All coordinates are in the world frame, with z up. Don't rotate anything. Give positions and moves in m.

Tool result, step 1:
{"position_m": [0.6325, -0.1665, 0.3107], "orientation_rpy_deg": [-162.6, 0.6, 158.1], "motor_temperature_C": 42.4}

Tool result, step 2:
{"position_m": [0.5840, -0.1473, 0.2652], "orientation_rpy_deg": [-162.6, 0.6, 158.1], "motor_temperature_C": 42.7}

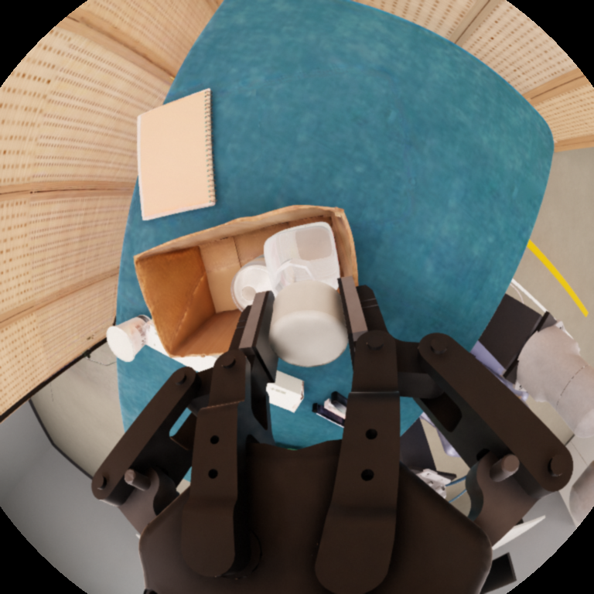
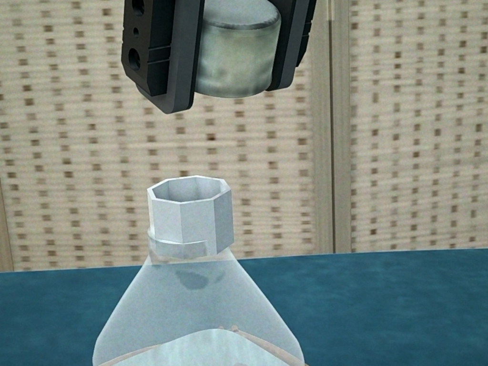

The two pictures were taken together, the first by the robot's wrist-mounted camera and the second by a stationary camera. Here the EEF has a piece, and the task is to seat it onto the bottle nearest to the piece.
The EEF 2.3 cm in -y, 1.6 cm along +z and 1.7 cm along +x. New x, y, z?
[0.6010, -0.1703, 0.2812]

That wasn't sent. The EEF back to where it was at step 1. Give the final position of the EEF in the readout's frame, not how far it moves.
[0.6325, -0.1665, 0.3107]

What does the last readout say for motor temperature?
42.7 C
